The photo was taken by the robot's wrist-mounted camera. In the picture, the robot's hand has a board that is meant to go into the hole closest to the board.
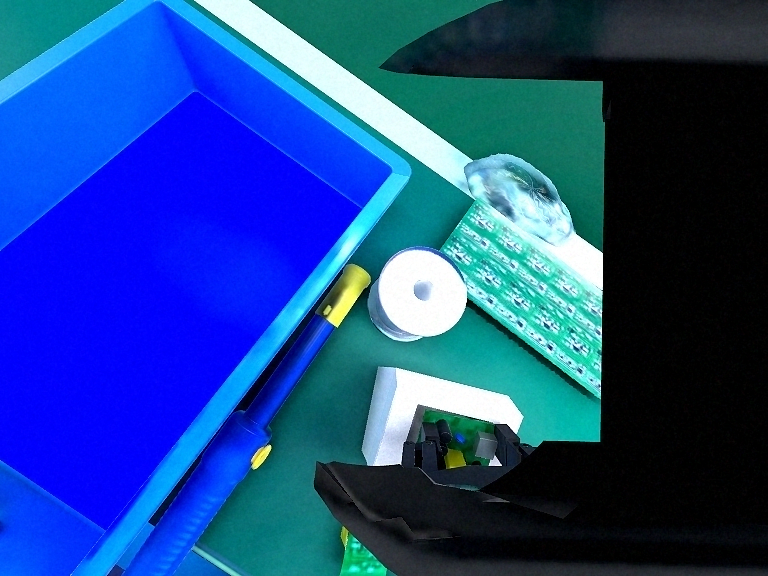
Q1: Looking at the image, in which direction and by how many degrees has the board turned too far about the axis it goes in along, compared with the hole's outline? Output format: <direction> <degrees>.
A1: counterclockwise 3
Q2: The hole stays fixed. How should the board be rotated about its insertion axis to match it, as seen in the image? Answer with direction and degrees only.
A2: clockwise 3 degrees
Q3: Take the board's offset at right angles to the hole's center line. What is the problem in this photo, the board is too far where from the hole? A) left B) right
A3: B
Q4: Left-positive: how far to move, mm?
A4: 5 mm
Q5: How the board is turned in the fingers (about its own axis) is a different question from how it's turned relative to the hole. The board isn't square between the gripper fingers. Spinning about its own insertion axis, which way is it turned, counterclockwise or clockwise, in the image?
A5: clockwise
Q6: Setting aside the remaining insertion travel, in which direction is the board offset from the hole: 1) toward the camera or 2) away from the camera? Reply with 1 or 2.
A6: 2
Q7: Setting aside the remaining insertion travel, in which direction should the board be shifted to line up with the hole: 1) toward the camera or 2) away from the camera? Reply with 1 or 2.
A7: 1
